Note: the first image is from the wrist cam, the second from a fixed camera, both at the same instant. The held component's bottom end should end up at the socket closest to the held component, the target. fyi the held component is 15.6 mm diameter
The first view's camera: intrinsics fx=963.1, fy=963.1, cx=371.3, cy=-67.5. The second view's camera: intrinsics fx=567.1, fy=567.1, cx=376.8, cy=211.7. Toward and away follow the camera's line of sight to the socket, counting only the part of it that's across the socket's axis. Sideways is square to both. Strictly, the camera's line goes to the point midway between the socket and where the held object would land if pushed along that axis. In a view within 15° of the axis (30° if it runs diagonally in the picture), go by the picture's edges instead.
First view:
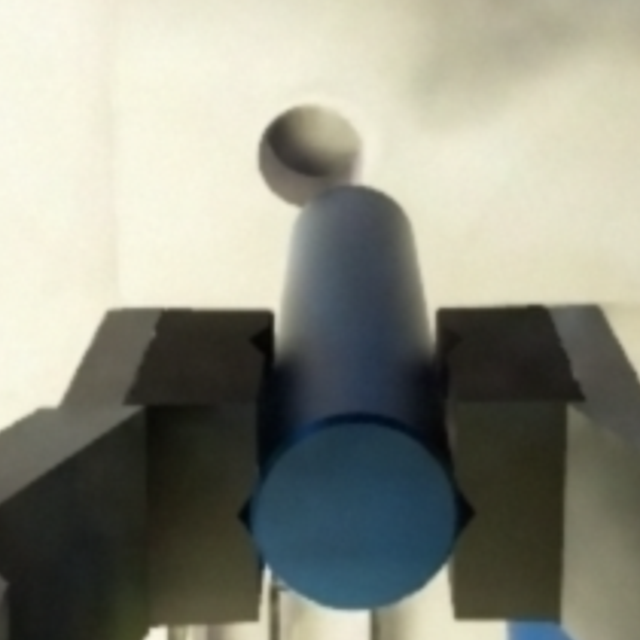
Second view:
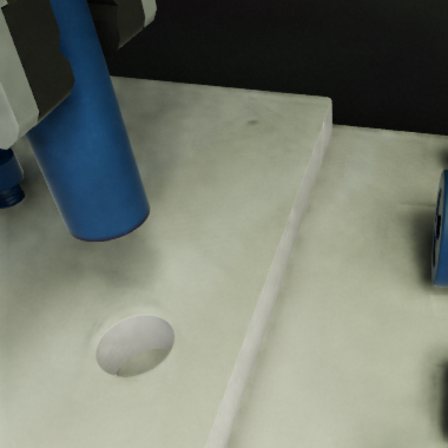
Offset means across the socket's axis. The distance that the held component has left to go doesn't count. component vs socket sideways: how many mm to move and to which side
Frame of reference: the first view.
7 mm, left
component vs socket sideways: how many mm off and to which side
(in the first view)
7 mm, right
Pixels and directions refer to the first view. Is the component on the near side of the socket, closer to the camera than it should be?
Yes
